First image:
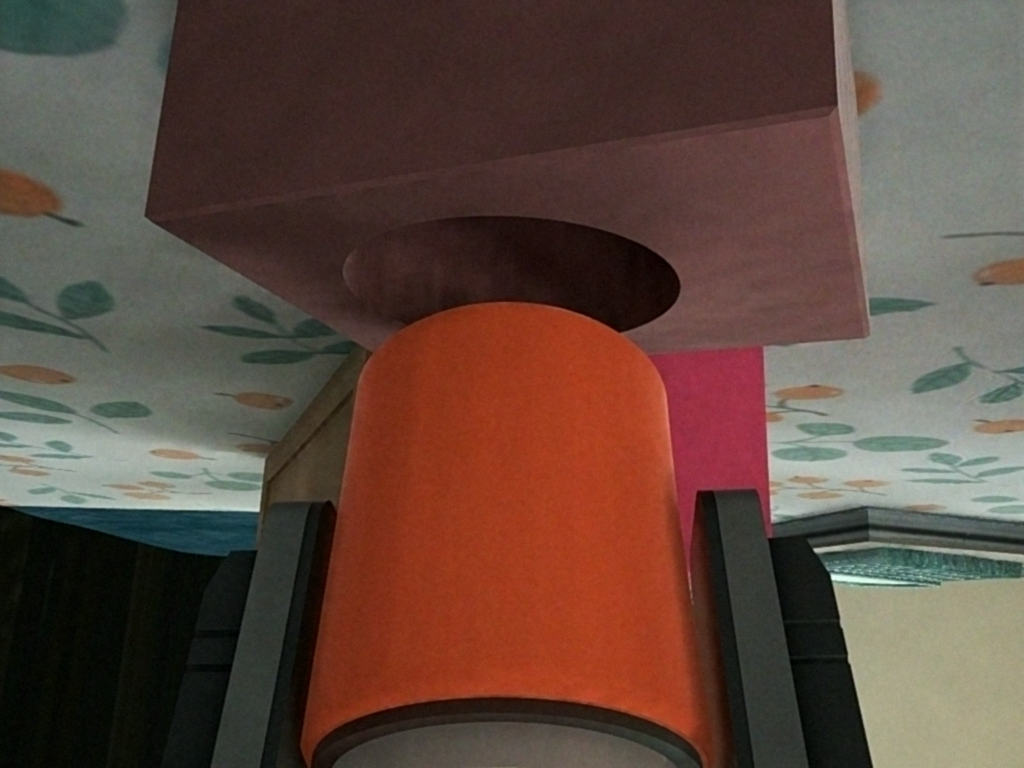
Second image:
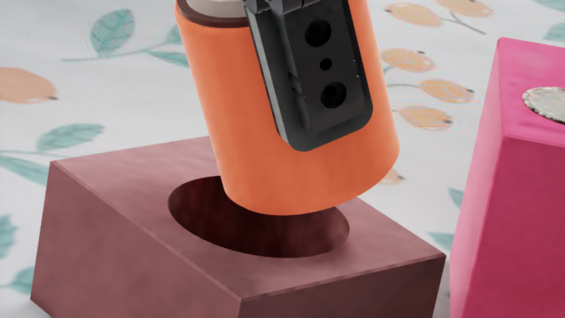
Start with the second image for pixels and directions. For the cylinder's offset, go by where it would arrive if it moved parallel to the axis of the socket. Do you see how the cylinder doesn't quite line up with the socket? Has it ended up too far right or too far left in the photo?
It's ended up too far right.
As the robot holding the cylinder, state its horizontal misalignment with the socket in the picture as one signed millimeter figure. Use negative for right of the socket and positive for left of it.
-10.6 mm
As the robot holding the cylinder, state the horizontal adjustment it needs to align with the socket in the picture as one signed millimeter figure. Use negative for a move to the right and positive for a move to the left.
+10.6 mm
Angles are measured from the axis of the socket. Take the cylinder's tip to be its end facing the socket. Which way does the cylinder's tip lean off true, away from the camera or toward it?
Away
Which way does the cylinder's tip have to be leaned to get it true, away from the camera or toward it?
Toward
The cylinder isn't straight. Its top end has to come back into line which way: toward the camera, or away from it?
away
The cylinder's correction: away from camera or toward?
Toward the camera.
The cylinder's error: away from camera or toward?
Away from the camera.
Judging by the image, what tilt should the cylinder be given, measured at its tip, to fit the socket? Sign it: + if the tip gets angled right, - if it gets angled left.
-22°
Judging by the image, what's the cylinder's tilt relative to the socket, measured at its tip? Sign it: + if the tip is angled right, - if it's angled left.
22°
